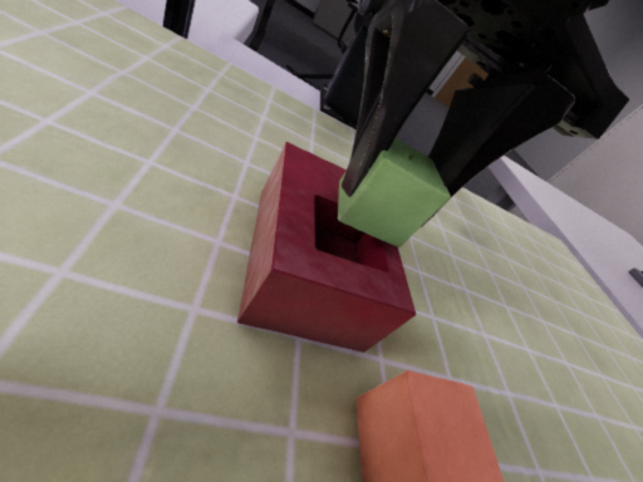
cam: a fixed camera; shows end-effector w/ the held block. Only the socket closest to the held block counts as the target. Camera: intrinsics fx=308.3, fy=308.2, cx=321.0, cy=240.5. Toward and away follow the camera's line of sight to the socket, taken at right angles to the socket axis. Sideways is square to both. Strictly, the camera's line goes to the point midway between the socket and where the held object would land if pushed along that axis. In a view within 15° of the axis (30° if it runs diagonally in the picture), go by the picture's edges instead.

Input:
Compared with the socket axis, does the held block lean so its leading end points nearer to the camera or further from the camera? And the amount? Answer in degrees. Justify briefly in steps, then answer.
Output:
Leading end at (368, 213)
30 mm back along its center line: (406, 167)
If it were straight, that would be at (406, 167)
The difference has a component of 0.1 px further from the camera
At about 0.74 px/mm, that's 0.1 / 0.74 = 0.1 mm
Its rear end leans asin(0.1 / 30) = 0° that way
So: 0 degrees
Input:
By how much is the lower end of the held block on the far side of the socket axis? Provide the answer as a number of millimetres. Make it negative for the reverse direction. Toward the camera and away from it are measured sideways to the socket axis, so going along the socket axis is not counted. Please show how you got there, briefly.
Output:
Leading end at (368, 213), socket at (350, 232)
Gap along the axis ≈ 4.8 mm
Pushed straight in, it lands at (363, 219)
Its miss has a component of 17.8 px further from the camera
Scale that way ≈ 1.07 px/mm
Offset = 17.8 / 1.07 = 16.6 mm
So: +16.6
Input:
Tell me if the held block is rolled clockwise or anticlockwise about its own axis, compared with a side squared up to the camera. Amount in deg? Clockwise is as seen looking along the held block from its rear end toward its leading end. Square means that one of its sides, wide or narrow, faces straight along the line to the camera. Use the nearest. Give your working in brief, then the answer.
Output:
Across its leading end, its midline runs from (338, 198) to (396, 227)
Square to the camera, that would run from (341, 191) to (395, 235)
So it's rolled about 25° anticlockwise
So: 25 degrees anticlockwise
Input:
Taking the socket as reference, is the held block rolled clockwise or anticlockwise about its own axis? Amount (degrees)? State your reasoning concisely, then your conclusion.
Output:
Across its leading end, its midline runs from (338, 198) to (396, 227)
Matched to the socket, that would run from (338, 200) to (396, 224)
So it's rolled about 6° clockwise
So: 6 degrees clockwise
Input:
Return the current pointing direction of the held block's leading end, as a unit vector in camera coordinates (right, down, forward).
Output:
[-0.48, 0.63, 0.61]
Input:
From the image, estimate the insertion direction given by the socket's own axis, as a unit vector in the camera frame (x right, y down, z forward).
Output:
[-0.48, 0.63, 0.61]
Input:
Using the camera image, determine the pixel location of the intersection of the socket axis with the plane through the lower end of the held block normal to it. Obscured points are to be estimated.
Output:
(356, 225)
